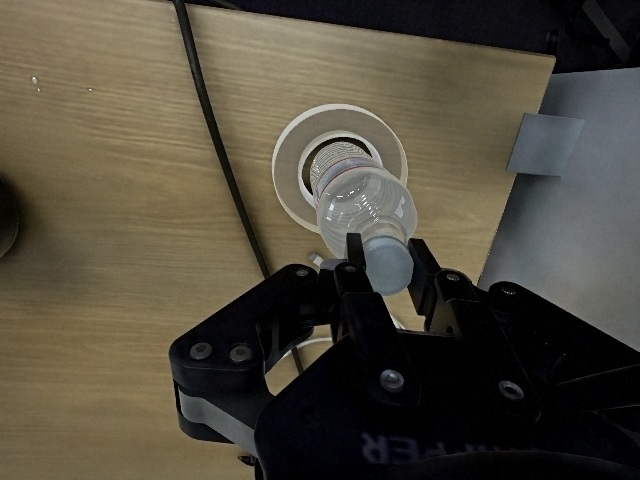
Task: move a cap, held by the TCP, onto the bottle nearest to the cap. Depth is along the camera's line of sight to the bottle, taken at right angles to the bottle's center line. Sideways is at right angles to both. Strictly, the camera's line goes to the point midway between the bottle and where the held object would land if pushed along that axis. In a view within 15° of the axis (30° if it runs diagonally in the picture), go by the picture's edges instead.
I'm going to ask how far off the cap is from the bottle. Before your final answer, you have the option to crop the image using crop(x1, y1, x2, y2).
crop(330, 210, 430, 310)
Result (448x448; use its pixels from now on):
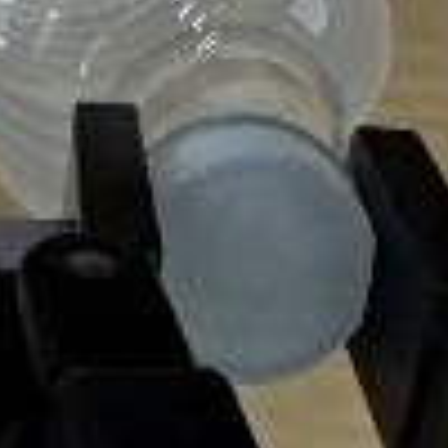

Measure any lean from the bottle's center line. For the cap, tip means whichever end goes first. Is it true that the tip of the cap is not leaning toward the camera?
Yes

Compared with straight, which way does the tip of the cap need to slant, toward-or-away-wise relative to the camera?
Toward the camera

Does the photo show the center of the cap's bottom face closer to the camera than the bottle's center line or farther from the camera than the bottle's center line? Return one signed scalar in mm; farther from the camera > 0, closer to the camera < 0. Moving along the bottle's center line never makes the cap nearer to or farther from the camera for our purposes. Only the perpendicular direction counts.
+2.4

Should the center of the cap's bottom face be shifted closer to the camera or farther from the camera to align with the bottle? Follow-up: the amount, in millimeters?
closer, 2.4 mm

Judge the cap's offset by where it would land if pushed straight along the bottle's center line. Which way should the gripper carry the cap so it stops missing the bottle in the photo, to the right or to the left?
It should carry it to the right.

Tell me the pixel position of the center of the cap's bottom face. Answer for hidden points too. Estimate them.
(233,236)

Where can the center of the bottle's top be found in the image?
(244,182)

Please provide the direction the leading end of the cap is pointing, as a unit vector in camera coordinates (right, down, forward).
[0.03, -0.26, 0.97]

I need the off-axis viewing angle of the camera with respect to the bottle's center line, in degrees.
30°

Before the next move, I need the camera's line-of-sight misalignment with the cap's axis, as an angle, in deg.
21°

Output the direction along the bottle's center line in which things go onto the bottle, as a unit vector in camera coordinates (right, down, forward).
[-0.07, -0.40, 0.91]

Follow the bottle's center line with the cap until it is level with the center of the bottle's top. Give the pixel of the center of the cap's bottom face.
(222,214)
